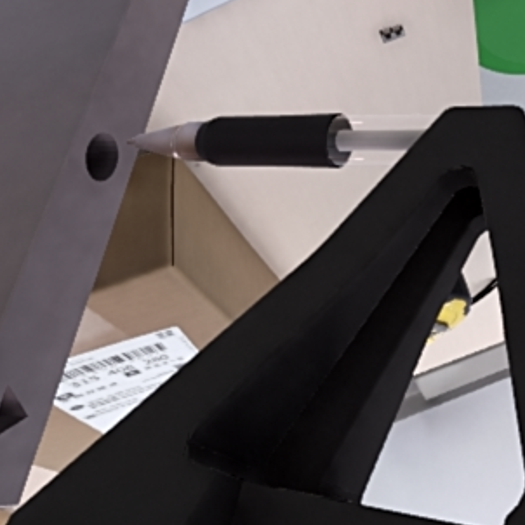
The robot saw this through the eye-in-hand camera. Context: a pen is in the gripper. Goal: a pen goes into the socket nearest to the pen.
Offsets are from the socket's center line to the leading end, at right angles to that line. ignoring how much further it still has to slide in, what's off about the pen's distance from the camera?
it's too close

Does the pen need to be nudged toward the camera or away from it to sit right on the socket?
Away from it

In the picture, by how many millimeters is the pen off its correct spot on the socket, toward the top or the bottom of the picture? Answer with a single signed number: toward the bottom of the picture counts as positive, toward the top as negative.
-3.3 mm

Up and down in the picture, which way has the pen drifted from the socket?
Up

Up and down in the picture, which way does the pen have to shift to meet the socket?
Down

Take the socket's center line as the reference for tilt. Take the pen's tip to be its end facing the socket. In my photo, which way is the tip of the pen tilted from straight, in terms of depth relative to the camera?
Away from the camera
